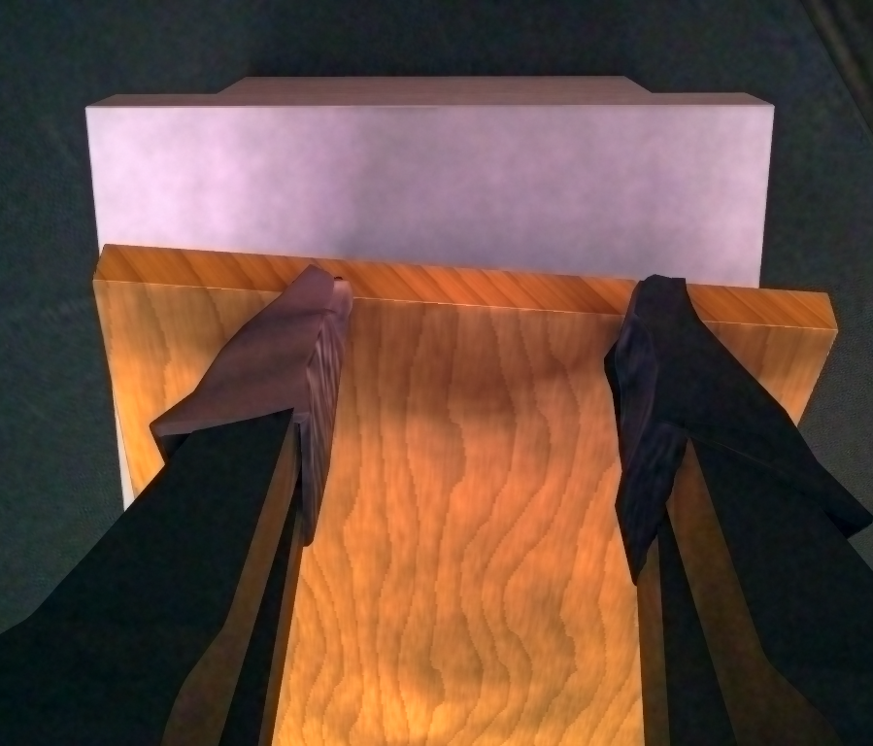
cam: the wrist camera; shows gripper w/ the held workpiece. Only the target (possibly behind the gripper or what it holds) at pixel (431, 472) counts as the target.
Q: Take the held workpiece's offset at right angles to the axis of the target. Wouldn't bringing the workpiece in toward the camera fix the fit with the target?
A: Yes
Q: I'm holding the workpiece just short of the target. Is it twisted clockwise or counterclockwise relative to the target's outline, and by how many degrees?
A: Clockwise, 4.1 degrees.
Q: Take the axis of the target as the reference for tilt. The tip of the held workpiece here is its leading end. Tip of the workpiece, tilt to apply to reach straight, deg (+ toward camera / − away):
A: -27.6°
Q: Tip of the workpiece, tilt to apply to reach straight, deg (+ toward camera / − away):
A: -27.6°
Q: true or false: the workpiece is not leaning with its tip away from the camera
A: true
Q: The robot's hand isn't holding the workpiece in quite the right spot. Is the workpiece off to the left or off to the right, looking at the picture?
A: It's off to the right.
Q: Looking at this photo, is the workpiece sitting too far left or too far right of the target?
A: It's sitting too far right.
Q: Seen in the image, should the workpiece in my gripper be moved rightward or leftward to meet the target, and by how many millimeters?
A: Leftward, 1.1 mm
